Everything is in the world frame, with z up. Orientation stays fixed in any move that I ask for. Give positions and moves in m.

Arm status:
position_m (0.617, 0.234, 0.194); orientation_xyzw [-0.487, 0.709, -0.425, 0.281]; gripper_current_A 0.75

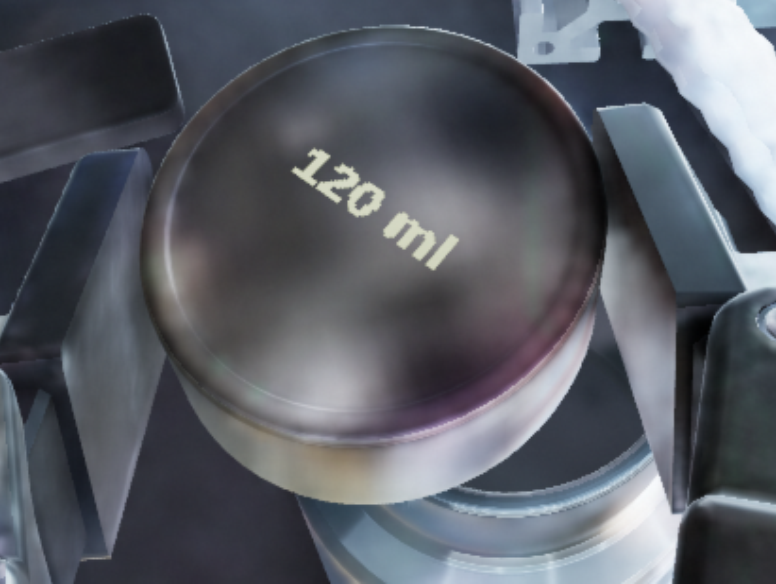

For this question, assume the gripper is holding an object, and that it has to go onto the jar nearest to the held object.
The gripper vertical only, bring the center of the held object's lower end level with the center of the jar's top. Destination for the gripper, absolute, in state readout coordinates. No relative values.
(0.617, 0.234, 0.191)
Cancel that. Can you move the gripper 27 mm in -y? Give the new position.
(0.617, 0.207, 0.194)
